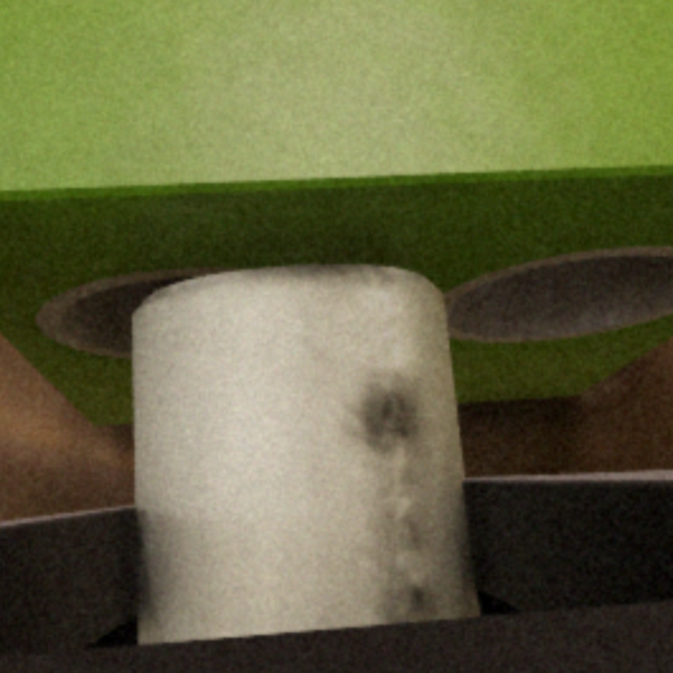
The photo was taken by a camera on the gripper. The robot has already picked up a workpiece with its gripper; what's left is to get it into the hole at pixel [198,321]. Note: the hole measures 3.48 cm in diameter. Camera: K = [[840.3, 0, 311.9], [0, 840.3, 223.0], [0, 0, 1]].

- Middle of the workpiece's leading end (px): [287, 296]
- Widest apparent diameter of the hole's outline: 270 px
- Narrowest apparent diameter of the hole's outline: 79 px
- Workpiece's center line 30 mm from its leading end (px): [307, 586]
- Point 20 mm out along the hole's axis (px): [201, 479]
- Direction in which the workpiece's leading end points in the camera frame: [-0.07, -0.96, 0.26]
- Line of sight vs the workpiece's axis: 79°
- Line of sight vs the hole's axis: 73°
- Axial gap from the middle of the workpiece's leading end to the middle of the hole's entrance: 3.1 mm
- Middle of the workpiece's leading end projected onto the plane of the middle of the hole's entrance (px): [286, 269]
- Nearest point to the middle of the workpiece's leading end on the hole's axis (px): [198, 345]

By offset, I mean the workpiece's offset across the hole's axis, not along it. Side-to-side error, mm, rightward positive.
10.9 mm

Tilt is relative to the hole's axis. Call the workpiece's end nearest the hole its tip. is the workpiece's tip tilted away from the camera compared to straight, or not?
no

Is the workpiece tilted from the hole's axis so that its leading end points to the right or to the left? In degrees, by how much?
Left, 1°

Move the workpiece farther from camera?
Yes

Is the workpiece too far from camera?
No
